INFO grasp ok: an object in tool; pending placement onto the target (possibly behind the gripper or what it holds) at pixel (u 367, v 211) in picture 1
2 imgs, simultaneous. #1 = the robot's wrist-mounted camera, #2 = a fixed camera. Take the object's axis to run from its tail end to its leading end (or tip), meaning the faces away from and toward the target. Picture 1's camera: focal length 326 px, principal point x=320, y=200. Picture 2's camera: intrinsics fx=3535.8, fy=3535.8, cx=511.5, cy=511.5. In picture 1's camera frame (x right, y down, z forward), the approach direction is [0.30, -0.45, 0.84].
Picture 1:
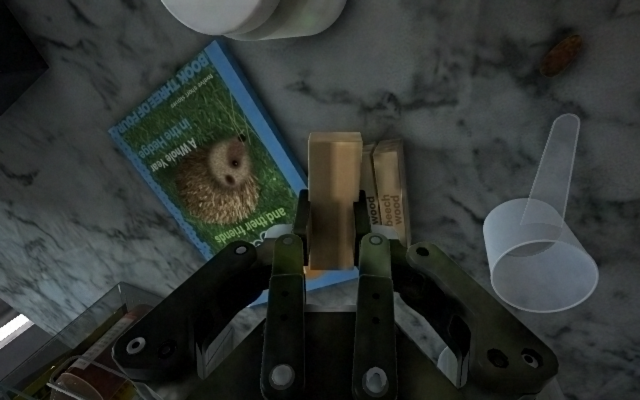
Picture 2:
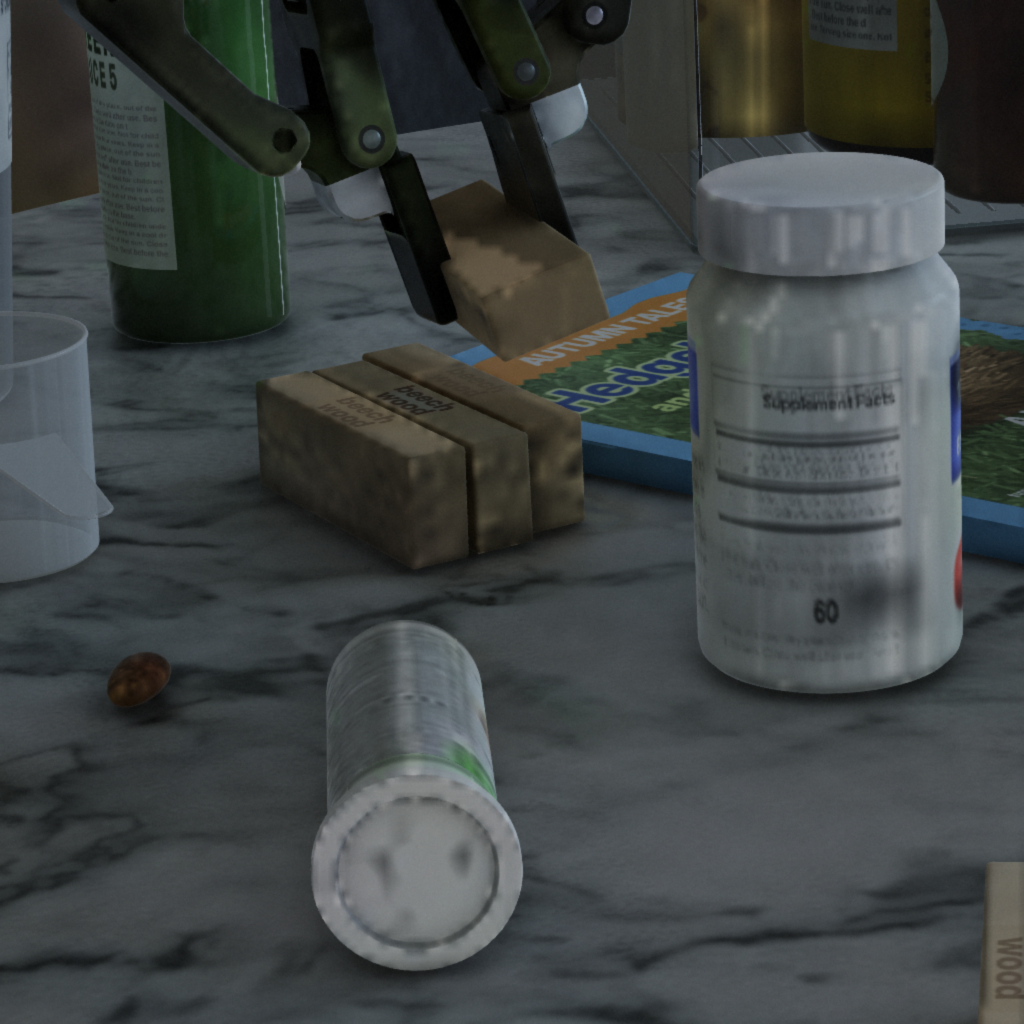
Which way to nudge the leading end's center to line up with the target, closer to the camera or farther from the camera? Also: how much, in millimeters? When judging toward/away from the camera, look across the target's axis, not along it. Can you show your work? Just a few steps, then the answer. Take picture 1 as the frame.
Picture 1: leading end at x=333, y=198, target at x=367, y=211
Picture 2: leading end at x=504, y=299, target at x=415, y=400
Let g be the gap along the axis, d the offset away from picture 1's camera, and s the offset to the right in picture 1
s ≈ -21.3 mm
In picture 1 it looks -0.1 mm out along the axis: 0.51 g + 0.85 d + 0.09 s = -0.1
In picture 2 it looks 20.6 mm out along the axis: 0.96 g + 0.28 d + 0.02 s = 20.6
Solving: g = 25.8 mm, d = -13.3 mm
Final answer: farther, 13.3 mm
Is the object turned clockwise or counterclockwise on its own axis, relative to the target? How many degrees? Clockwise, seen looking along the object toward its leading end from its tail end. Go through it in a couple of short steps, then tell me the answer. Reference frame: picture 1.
Across its leading end, its midline runs from x=310, y=198 to x=356, y=199
Matched to the target, that would run from x=311, y=202 to x=355, y=194
So it's rolled about 13° clockwise
Final answer: clockwise, 13°
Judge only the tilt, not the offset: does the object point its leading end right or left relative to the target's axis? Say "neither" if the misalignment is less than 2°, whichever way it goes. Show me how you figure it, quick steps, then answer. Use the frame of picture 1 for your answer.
Leading end at x=333, y=198
10 mm back along its center line: x=333, y=207
If it were straight, that would be at x=328, y=207
The difference has a component of 4.7 px right
At about 1.91 px/mm, that's 4.7 / 1.91 = 2.5 mm
Its tail end leans asin(2.5 / 10) = 14° that way, so its leading end points left
Final answer: left
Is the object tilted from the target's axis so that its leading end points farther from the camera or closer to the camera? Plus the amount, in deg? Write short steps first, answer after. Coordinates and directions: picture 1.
Leading end at x=333, y=198
10 mm back along its center line: x=333, y=207
If it were straight, that would be at x=328, y=207
The difference has a component of 1.4 px closer to the camera
At about 1.61 px/mm, that's 1.4 / 1.61 = 0.9 mm
Its tail end leans asin(0.9 / 10) = 5° that way, so its leading end points farther from the camera
Final answer: farther, 5°
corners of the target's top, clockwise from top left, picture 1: x=345, y=157, x=370, y=154, x=387, y=259, x=365, y=259
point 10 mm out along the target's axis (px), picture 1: x=364, y=219
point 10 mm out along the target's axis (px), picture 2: x=412, y=357
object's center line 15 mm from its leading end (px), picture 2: x=483, y=237
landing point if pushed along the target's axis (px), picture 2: x=510, y=413
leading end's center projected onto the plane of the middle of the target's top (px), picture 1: x=344, y=179
